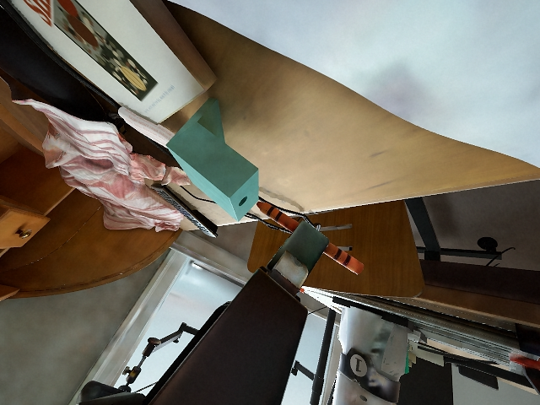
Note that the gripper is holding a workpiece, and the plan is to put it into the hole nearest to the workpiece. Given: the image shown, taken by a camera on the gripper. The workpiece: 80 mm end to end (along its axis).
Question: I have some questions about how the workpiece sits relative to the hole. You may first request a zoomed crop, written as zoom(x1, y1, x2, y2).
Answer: zoom(190, 140, 290, 240)
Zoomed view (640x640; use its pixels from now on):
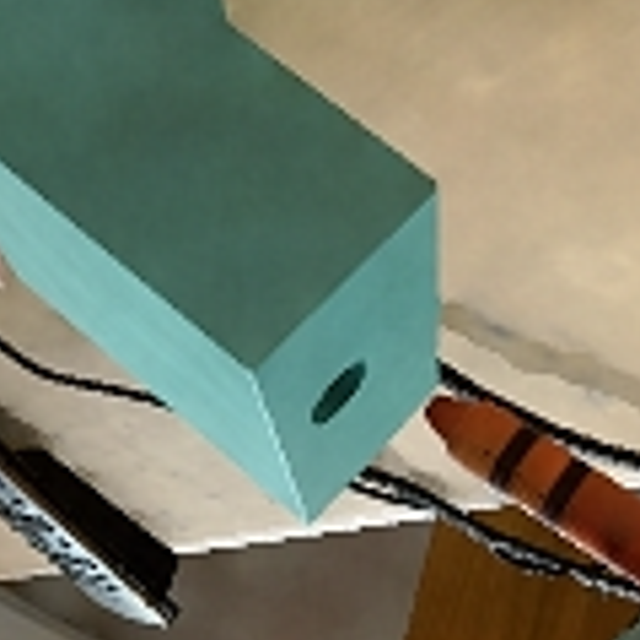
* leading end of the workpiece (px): (429, 404)
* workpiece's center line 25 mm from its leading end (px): (620, 528)
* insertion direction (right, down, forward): [-0.77, -0.61, 0.19]
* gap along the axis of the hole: 8.9 mm
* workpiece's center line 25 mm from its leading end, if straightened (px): (606, 547)
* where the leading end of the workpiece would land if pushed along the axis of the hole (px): (369, 355)

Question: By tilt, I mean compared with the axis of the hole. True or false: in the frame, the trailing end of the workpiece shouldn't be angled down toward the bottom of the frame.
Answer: False

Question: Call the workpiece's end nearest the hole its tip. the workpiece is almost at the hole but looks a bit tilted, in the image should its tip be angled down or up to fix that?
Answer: its tip should be angled up.

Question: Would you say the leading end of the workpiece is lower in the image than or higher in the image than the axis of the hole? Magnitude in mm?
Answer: higher, 5.3 mm
